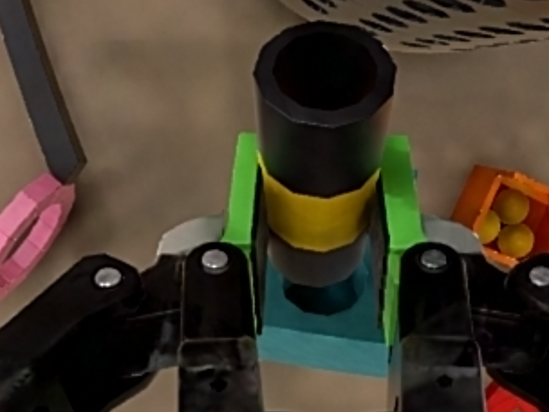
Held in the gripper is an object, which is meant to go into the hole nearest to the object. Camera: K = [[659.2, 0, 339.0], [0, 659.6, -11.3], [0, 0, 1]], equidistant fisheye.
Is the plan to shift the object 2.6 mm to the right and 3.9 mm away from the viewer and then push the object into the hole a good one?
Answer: Yes. It's already straight, so go ahead.
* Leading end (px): [315, 242]
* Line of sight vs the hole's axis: 25 degrees
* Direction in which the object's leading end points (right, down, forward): [-0.05, 0.75, 0.66]
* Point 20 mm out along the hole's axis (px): [325, 246]
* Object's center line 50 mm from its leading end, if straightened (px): [320, 131]
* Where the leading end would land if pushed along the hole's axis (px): [313, 285]
